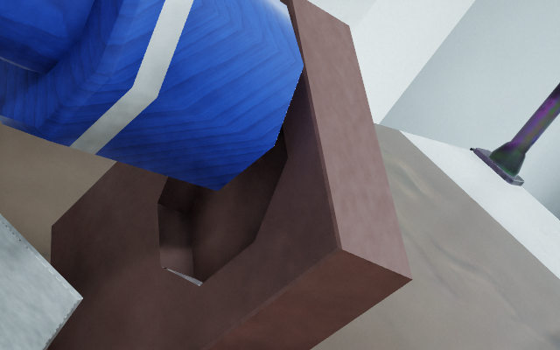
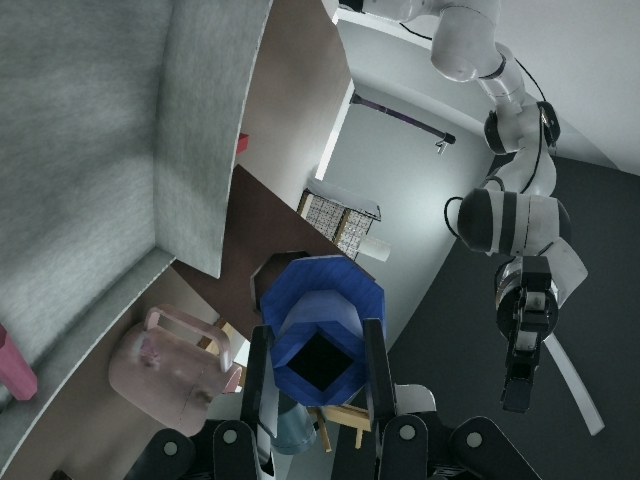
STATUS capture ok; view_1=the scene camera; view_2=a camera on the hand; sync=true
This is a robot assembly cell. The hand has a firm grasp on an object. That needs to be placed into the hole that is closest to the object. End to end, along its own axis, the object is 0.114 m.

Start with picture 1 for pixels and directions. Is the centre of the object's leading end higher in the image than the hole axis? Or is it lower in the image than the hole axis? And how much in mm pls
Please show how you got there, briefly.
Leading end at (229, 93), hole at (217, 182)
Gap along the axis ≈ 10.4 mm
Pushed straight in, it lands at (255, 106)
Its miss has a component of 84.7 px toward the top of the picture
Scale that way ≈ 3.19 px/mm
Offset = 84.7 / 3.19 = 26.6 mm
Final answer: 26.6 mm higher
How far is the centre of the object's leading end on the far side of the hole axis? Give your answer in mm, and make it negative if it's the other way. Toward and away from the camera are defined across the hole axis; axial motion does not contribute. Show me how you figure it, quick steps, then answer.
Leading end at (229, 93), hole at (217, 182)
Gap along the axis ≈ 10.4 mm
Pushed straight in, it lands at (255, 106)
Its miss has a component of 1.7 px nearer to the camera
Scale that way ≈ 1.65 px/mm
Offset = 1.7 / 1.65 = 1.0 mm
Final answer: -1.0
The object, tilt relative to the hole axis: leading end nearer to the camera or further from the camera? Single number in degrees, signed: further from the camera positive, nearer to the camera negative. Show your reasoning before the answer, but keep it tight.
If it were straight, the object would be seen about 61° from end-on
It's seen about 54° from end-on
Its tail end leans 61 - 54 = 7° nearer to the camera, so its leading end points further from the camera
Final answer: 7
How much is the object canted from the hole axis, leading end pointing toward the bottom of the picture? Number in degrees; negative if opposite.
-1
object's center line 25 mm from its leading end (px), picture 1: (165, 63)
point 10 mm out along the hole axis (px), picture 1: (191, 171)
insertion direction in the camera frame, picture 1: [0.75, 0.35, 0.56]
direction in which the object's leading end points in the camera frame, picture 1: [0.70, 0.29, 0.65]
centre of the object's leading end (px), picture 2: (325, 295)
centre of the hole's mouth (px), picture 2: (290, 292)
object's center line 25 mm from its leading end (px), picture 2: (324, 304)
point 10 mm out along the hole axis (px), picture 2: (289, 293)
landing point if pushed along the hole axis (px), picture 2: (325, 294)
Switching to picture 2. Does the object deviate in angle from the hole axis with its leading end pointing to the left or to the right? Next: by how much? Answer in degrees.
2 degrees right
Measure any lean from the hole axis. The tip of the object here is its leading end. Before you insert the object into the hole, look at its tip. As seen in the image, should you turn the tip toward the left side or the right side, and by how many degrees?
The left side, 2 degrees
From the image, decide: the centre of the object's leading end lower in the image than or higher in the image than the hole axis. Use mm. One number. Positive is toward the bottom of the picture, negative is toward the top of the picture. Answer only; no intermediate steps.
1.6
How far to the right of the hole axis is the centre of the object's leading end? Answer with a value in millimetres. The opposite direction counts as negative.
26.5
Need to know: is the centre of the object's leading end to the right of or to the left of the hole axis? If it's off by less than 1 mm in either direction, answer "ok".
right
